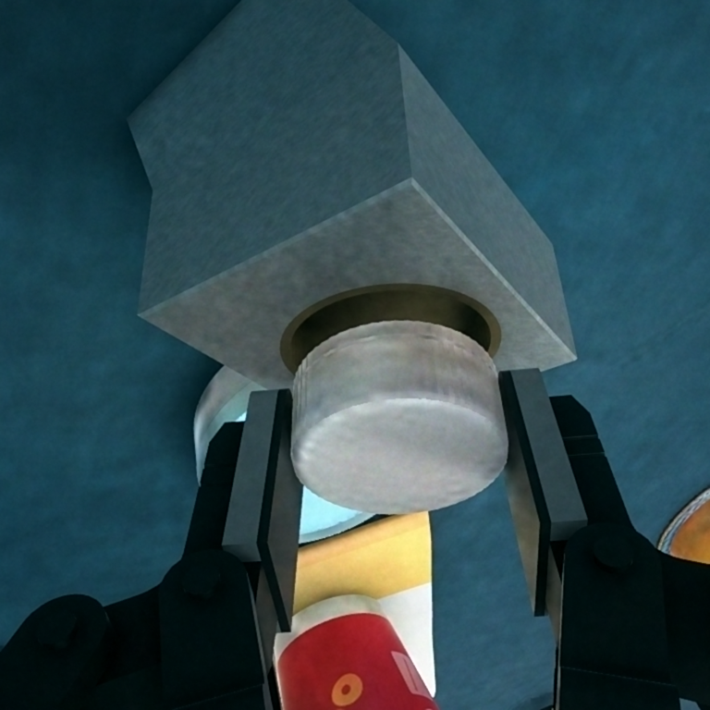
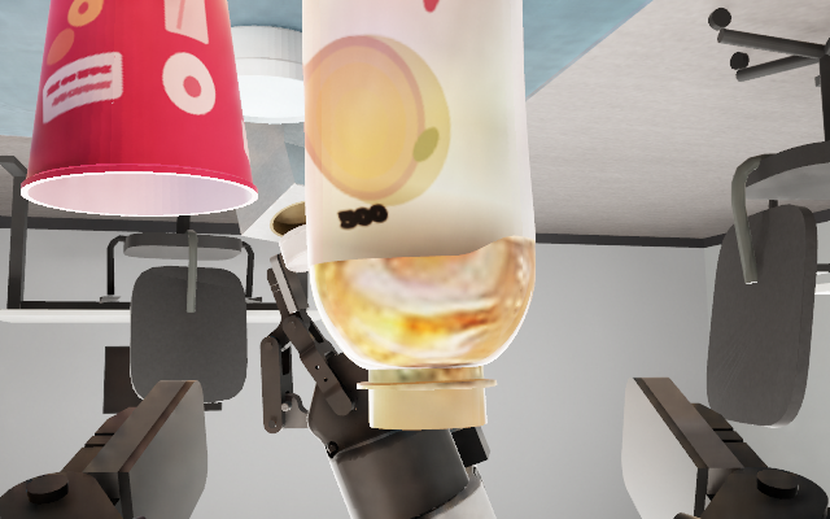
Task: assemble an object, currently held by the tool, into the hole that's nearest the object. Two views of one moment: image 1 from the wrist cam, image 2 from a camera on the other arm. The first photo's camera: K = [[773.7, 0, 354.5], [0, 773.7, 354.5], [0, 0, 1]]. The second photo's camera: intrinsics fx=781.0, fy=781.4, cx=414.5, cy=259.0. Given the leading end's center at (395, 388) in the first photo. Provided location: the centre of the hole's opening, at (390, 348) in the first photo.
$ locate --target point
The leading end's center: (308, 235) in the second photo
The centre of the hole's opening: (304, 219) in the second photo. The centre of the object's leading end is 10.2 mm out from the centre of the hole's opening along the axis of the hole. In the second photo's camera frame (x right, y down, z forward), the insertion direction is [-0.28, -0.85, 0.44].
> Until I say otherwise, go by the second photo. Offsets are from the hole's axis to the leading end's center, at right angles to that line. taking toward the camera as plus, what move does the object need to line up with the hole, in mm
+2.3 mm

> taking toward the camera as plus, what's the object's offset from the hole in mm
-2.3 mm

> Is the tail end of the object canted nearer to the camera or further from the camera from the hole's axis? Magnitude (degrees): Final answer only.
9° further

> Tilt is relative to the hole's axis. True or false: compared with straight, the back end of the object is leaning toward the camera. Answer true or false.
false

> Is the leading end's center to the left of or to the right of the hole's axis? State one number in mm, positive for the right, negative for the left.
0.3

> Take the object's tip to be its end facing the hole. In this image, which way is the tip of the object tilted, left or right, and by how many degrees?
Left, 3 degrees

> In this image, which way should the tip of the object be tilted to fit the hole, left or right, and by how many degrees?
Right, 3 degrees

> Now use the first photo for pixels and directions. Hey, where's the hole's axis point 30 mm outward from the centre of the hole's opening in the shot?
(400, 490)

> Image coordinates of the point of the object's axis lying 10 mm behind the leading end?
(397, 431)

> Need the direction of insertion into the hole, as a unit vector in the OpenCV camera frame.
[-0.04, -0.86, 0.51]

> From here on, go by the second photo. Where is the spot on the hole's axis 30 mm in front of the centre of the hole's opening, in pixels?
(314, 260)

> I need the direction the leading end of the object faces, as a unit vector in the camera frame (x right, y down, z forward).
[-0.33, -0.90, 0.29]

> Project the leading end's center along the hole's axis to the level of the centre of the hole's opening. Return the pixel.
(305, 221)

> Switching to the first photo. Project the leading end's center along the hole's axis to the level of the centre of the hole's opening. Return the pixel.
(391, 342)

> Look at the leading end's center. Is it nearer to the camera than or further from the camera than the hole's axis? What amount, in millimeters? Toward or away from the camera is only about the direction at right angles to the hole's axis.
2.3 mm nearer

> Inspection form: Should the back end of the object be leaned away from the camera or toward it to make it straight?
The back end should be leaned 9° away from the camera.

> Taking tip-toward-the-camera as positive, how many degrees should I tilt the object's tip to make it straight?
9 degrees
